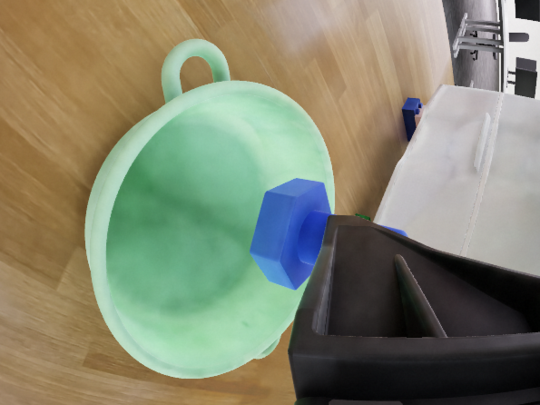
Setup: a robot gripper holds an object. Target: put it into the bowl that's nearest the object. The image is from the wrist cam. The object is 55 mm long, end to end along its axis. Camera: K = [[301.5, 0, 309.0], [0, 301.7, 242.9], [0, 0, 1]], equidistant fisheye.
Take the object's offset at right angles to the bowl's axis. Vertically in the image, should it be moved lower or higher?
Lower
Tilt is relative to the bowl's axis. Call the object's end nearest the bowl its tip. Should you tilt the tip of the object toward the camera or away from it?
away
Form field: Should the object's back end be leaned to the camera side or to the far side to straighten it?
The back end should be leaned 9° to the camera side.
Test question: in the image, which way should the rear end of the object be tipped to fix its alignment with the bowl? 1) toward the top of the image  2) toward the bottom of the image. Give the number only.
2
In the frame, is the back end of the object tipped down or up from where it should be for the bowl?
up
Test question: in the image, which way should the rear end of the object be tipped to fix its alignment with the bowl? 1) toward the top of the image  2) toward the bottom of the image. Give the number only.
2
